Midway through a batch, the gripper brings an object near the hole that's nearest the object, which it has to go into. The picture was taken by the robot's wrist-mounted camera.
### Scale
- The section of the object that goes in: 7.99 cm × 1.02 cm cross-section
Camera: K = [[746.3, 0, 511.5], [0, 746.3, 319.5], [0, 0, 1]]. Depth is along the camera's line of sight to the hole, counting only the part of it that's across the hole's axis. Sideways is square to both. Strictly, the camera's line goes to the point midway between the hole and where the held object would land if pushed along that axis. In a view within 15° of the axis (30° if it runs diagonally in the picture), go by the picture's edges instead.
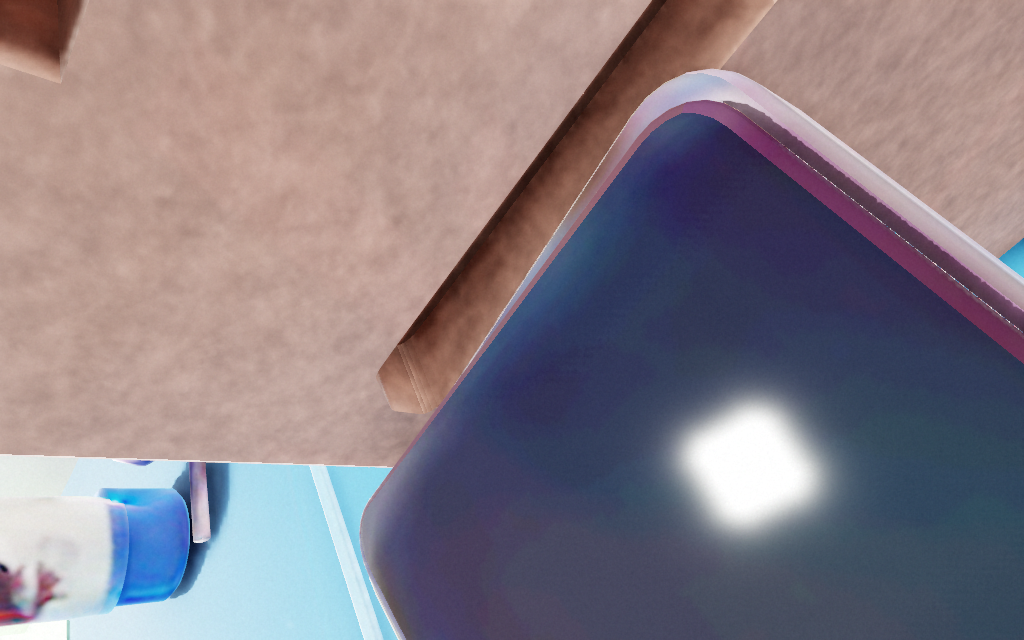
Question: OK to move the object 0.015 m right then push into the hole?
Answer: No. Tilt the object's rear end 8° left and 5° closer to the camera, pivoting on its leading end. Then make that move, and push it straight in.

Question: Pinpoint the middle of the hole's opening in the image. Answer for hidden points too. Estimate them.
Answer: (555,204)

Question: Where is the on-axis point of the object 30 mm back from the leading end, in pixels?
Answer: (646,546)

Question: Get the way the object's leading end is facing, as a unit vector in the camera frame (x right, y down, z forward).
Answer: [-0.53, -0.68, 0.51]

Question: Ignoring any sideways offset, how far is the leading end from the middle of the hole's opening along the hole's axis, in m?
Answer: 0.013 m

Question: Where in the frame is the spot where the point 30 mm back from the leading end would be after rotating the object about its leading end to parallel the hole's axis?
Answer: (602,566)

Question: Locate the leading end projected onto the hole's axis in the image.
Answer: (600,272)

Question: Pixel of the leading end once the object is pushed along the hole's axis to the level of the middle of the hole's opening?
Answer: (454,264)
